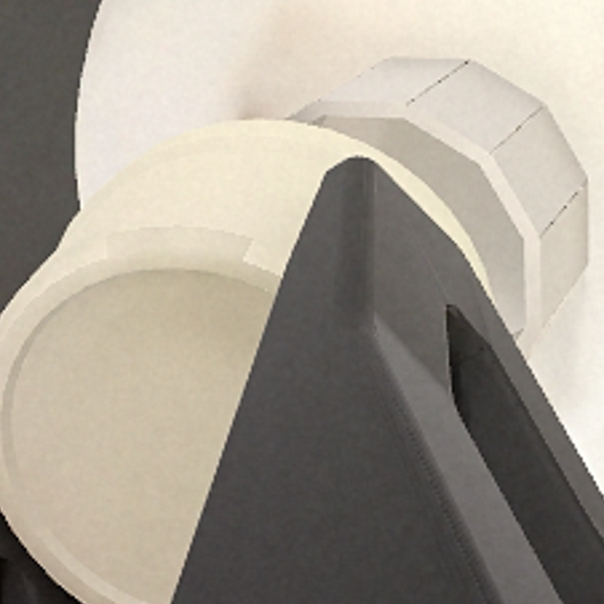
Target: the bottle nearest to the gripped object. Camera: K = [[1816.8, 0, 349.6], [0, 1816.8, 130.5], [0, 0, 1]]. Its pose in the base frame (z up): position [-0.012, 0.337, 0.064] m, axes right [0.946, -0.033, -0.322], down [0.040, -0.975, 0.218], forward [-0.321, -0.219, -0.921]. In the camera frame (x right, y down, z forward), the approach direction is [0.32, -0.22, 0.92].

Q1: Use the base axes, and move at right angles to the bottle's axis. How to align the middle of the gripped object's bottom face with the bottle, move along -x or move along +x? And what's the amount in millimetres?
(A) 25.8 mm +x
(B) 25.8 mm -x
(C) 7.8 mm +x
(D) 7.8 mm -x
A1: C
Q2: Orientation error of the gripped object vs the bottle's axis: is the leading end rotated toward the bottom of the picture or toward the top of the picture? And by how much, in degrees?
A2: 4° up
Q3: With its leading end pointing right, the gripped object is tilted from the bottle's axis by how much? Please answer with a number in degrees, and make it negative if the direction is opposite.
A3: -6
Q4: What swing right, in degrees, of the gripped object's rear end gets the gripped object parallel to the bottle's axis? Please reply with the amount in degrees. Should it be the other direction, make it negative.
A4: -6
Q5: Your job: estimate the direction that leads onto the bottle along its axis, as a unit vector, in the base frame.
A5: [0.00, 0.00, -1.00]
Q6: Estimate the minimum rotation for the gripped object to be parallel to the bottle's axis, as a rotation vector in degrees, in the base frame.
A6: [-4, -6, 0]
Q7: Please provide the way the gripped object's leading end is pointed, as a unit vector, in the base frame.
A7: [-0.11, 0.07, -0.99]
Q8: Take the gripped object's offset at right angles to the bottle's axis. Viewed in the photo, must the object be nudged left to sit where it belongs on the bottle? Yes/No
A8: No
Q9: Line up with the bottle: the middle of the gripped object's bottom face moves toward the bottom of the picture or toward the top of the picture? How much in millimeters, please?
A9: 4.8 mm up
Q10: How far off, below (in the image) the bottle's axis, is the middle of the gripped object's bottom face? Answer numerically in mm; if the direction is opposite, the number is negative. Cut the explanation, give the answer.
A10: 4.8
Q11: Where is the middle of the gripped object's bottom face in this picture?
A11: (276, 327)
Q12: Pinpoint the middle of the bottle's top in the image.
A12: (368, 273)
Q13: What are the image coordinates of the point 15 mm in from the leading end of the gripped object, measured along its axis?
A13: (230, 398)
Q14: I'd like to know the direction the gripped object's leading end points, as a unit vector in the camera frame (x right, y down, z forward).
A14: [0.21, -0.29, 0.93]
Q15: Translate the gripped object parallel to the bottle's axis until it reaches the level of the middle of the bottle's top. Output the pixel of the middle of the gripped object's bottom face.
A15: (289, 315)
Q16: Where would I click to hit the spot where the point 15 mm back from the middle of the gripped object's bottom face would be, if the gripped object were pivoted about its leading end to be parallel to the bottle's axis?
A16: (210, 384)
